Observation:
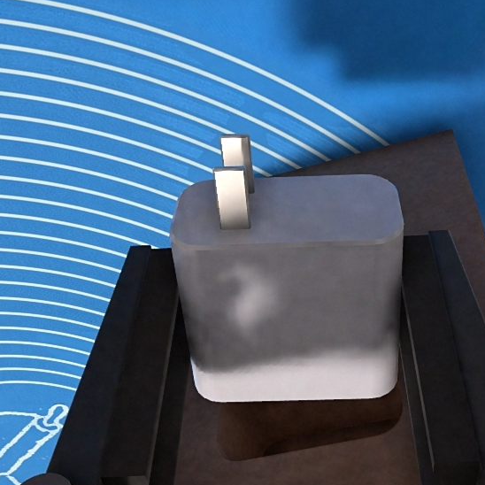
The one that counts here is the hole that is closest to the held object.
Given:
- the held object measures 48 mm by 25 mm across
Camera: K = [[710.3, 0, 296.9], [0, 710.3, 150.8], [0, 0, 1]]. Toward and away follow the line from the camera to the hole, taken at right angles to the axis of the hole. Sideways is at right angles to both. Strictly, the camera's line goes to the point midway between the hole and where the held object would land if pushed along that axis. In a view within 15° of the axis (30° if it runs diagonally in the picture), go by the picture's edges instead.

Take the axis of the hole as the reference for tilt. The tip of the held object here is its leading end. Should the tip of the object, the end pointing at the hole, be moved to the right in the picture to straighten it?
Yes
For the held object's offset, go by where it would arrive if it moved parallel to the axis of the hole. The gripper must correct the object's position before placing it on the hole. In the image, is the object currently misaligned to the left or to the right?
To the right
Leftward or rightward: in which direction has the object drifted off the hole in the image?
Rightward
